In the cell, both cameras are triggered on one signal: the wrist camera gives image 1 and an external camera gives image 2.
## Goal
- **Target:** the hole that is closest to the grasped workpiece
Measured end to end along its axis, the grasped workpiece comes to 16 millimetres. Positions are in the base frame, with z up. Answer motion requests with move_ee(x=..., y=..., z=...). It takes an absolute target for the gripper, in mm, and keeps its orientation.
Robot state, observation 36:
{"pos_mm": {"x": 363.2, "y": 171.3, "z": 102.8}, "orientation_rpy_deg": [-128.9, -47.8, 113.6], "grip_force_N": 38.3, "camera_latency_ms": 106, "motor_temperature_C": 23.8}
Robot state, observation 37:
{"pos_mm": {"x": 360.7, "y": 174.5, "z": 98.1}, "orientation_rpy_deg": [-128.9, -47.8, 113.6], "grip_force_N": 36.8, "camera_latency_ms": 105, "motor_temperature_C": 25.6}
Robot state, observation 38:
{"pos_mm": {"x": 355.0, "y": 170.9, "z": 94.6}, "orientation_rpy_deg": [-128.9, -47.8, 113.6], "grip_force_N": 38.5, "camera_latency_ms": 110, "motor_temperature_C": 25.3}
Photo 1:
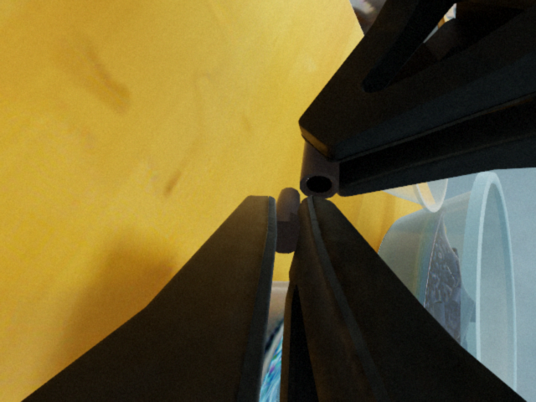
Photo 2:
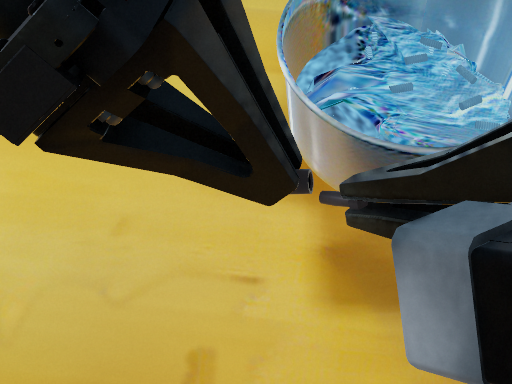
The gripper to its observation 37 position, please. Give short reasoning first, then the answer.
Now at {"x": 355.0, "y": 170.9, "z": 94.6}
Move by {"x": 5.7, "y": 3.6, "z": 3.5}
x: 355.0 + 5.7 = 360.7
y: 170.9 + 3.6 = 174.5
z: 94.6 + 3.5 = 98.1
Answer: move_ee(x=360.7, y=174.5, z=98.1)

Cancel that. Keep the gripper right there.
move_ee(x=355.0, y=170.9, z=94.6)

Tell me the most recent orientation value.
[-128.9, -47.8, 113.6]
